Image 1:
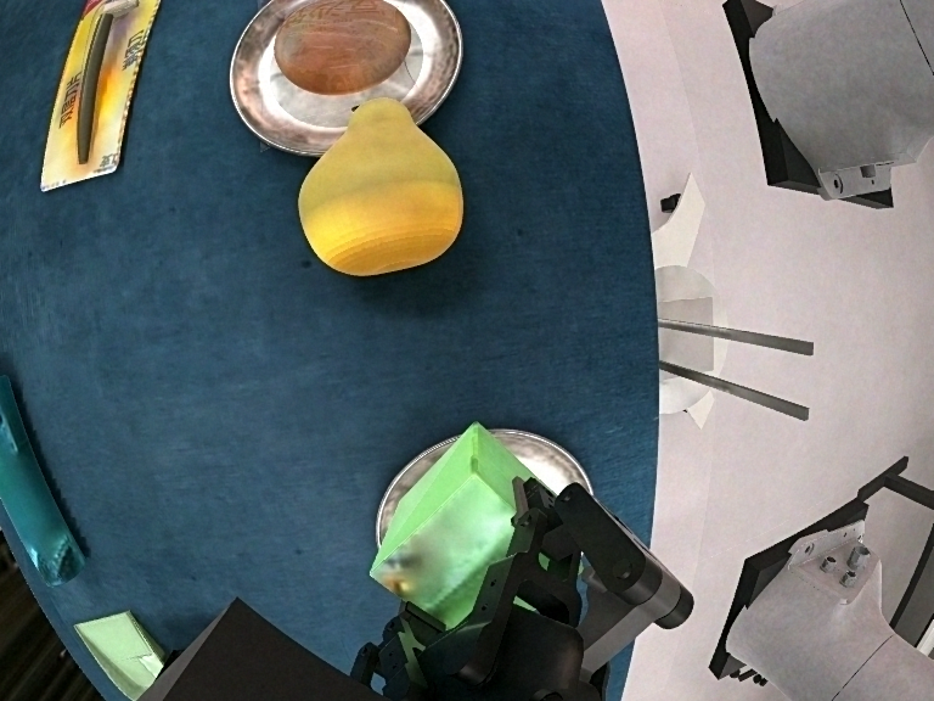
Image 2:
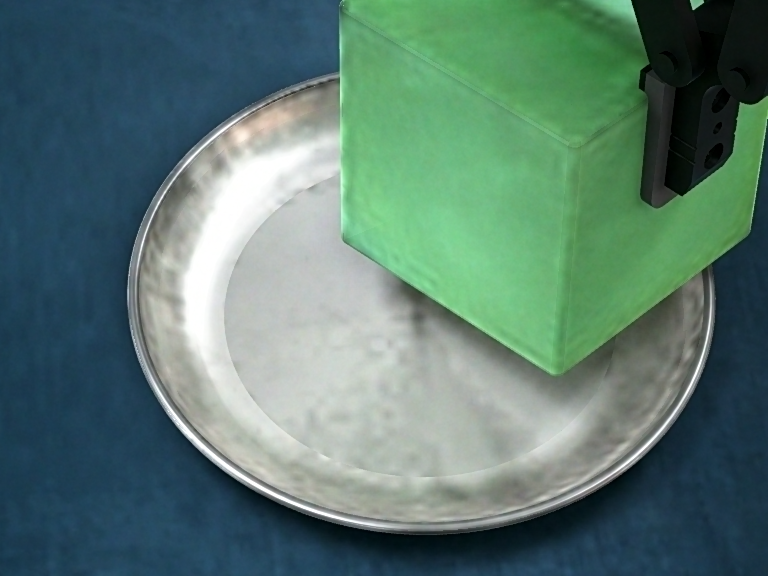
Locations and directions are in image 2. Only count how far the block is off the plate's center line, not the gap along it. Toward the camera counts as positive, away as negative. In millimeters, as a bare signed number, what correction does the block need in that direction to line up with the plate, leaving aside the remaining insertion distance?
10

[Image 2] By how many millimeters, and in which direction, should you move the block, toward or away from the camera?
10 mm toward the camera

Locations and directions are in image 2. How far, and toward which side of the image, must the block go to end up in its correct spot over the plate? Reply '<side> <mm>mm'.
left 29mm

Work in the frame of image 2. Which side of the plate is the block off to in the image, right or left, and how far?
Right, 29 mm

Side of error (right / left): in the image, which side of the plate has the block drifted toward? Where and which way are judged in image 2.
Right

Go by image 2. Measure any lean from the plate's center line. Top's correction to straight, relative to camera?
8° toward the camera.

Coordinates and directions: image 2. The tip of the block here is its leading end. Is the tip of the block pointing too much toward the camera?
Yes
